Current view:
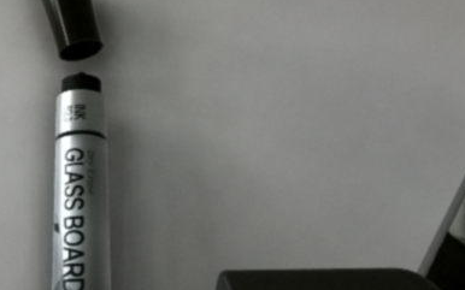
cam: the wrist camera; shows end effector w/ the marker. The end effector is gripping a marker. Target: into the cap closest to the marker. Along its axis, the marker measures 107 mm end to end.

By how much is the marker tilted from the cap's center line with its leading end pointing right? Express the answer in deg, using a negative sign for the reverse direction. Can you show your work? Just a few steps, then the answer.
Leading end at [81, 72]
50 mm back along its center line: [81, 230]
If it were straight, that would be at [122, 226]
The difference has a component of 40.4 px left
At about 3.47 px/mm, that's 40.4 / 3.47 = 11.6 mm
Its tail end leans asin(11.6 / 50) = 13° that way, so its leading end points right
Final answer: 13
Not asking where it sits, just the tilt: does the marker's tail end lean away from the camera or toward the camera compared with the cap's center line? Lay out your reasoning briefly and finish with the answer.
If it were straight, the marker would be seen about 67° from end-on
It's seen about 64° from end-on
Its tail end leans 67 - 64 = 3° toward the camera, so its leading end points away from the camera
Final answer: Toward
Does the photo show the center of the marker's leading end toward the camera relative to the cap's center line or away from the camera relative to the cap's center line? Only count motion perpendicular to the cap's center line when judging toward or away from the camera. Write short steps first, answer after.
Leading end at [81, 72], cap at [81, 50]
Gap along the axis ≈ 9.2 mm
Pushed straight in, it lands at [74, 48]
Its miss has a component of 3.5 px toward the camera
Scale that way ≈ 1.22 px/mm
Offset = 3.5 / 1.22 = 2.9 mm
Final answer: Toward
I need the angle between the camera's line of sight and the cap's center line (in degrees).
65
